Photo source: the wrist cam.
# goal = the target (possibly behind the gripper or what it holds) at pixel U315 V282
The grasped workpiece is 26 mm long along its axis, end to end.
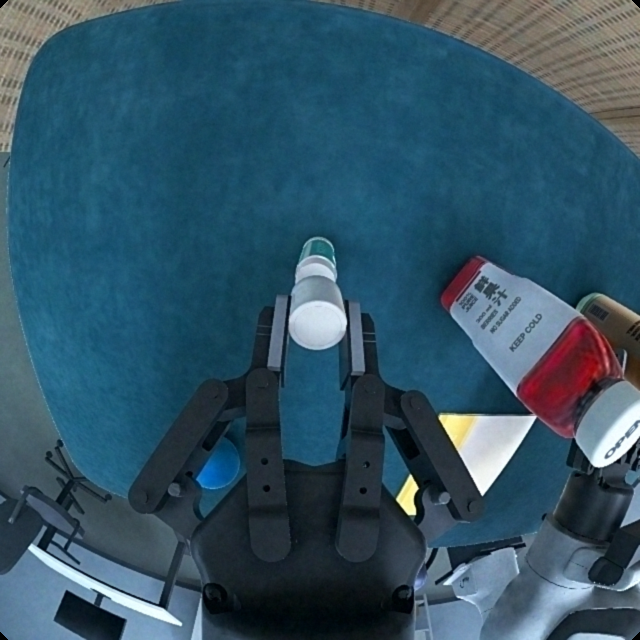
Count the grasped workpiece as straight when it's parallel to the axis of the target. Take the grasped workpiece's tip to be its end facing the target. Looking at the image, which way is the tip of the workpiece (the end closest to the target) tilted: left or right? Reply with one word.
left
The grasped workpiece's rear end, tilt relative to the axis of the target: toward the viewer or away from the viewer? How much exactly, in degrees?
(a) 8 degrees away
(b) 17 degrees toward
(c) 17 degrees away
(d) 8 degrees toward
a
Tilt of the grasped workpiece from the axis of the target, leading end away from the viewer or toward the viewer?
Toward
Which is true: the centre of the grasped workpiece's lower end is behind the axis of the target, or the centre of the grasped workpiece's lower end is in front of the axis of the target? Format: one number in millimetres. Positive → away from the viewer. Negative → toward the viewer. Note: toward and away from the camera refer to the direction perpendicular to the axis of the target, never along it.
2.4
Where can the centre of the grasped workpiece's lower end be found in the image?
(315,298)
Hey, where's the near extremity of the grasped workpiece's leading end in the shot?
(318,274)
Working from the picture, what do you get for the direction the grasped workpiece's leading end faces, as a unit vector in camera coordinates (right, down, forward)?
[-0.04, -0.53, 0.84]
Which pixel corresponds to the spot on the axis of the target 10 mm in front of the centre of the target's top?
(314,288)
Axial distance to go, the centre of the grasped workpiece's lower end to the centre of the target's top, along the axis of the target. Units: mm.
17.7 mm
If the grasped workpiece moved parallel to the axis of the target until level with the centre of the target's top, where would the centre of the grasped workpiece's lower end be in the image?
(316,287)
